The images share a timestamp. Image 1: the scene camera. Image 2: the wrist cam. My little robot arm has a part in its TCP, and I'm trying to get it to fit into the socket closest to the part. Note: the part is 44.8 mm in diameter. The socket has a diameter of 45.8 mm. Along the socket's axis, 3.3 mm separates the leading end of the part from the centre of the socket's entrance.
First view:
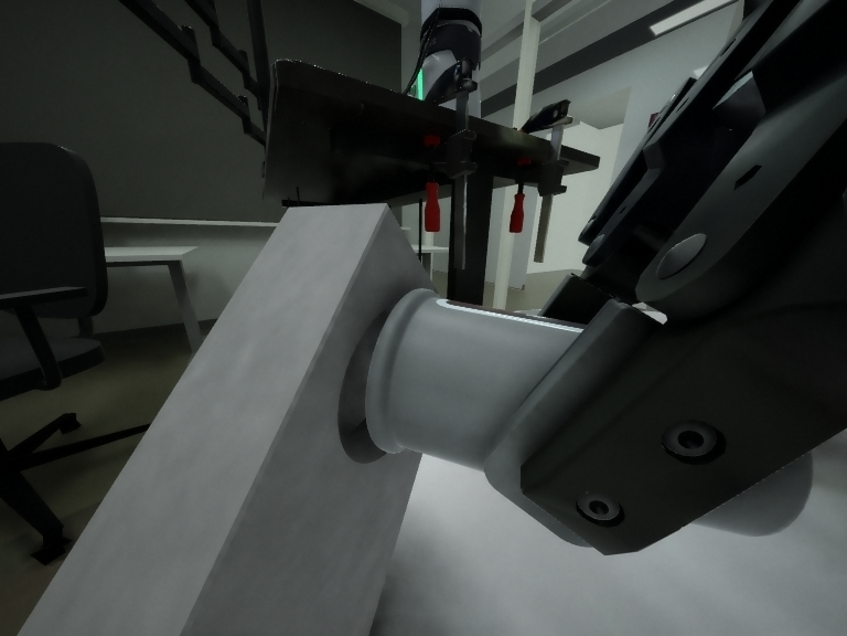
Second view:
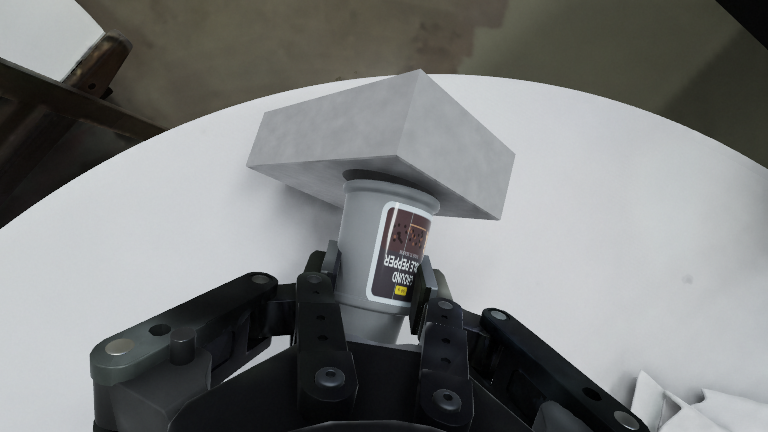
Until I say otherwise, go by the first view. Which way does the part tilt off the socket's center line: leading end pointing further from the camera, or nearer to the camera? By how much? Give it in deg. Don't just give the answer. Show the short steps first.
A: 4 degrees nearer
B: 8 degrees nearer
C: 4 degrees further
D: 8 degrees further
If it were straight, the part would be seen about 63° from end-on
It's seen about 67° from end-on
Its back end leans 67 - 63 = 4° further from the camera, so its leading end points nearer to the camera
So: A
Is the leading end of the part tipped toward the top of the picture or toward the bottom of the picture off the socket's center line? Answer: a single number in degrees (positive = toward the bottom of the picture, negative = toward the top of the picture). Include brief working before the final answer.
Leading end at (409, 365)
20 mm back along its center line: (477, 383)
If it were straight, that would be at (476, 384)
The difference has a component of 1.0 px toward the top of the picture
At about 3.97 px/mm, that's 1.0 / 3.97 = 0.3 mm
Its back end leans asin(0.3 / 20) = 1° that way, so its leading end points toward the bottom of the picture
So: +1
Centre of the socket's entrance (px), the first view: (396, 379)
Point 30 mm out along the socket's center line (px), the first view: (499, 411)
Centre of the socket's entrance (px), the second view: (389, 188)
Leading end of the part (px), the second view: (392, 193)
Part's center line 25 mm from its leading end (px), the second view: (380, 247)
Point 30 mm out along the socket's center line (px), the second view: (371, 249)
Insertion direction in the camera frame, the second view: [0.27, -0.95, 0.17]
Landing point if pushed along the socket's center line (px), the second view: (394, 187)
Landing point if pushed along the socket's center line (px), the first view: (399, 363)
